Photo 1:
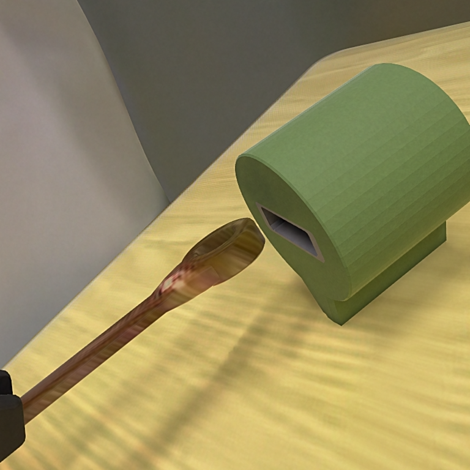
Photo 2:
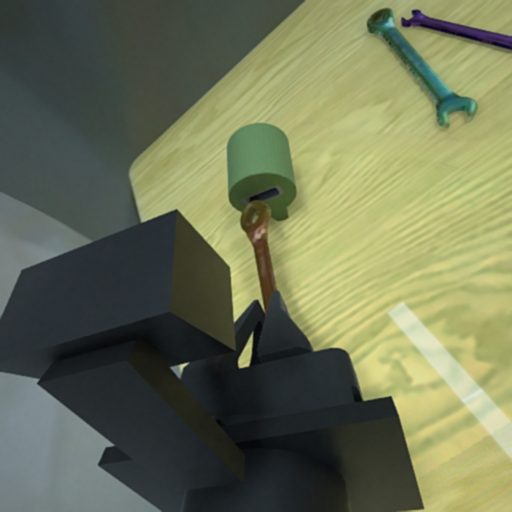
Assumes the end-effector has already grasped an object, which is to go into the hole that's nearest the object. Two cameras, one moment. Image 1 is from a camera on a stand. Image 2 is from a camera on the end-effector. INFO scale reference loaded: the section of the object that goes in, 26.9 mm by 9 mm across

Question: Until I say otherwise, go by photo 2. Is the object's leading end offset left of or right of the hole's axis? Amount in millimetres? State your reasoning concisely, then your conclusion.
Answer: Leading end at (252, 204), hole at (262, 196)
Gap along the axis ≈ 6.8 mm
Pushed straight in, it lands at (252, 197)
Its miss has a component of 10.4 px left
Scale that way ≈ 1.22 px/mm
Offset = 10.4 / 1.22 = 8.5 mm
Answer: 8.5 mm left
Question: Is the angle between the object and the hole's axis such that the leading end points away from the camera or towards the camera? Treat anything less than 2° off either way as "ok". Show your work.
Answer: If it were straight, the object would be seen about 54° from end-on
It's seen about 51° from end-on
Its back end leans 54 - 51 = 3° towards the camera, so its leading end points away from the camera
Answer: Away
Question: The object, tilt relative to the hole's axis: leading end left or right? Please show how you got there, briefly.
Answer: Leading end at (252, 204)
50 mm back along its center line: (262, 257)
If it were straight, that would be at (257, 260)
The difference has a component of 5.7 px right
At about 1.37 px/mm, that's 5.7 / 1.37 = 4.2 mm
Its back end leans asin(4.2 / 50) = 5° that way, so its leading end points left
Answer: Left
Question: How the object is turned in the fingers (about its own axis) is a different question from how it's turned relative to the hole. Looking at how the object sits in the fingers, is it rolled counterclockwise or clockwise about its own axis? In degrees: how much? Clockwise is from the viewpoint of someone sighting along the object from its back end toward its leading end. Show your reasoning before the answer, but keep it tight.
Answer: Across its leading end, its midline runs from (247, 208) to (258, 200)
Square in the fingers, that would run from (245, 207) to (259, 202)
So it's rolled about 23° counterclockwise
Answer: 23° counterclockwise
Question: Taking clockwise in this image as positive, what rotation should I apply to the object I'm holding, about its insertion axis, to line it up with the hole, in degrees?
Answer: +15°
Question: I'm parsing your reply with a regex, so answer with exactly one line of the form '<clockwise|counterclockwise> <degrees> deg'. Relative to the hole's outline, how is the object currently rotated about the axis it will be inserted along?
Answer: counterclockwise 15 deg
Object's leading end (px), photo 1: (254, 227)
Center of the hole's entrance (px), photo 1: (287, 230)
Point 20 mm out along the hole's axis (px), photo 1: (237, 267)
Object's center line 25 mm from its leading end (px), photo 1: (194, 274)
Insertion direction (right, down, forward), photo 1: [0.79, -0.58, 0.19]
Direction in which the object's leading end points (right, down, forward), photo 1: [0.75, -0.59, 0.29]
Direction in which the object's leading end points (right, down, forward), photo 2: [-0.15, -0.86, 0.49]
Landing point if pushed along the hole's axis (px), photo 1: (271, 215)
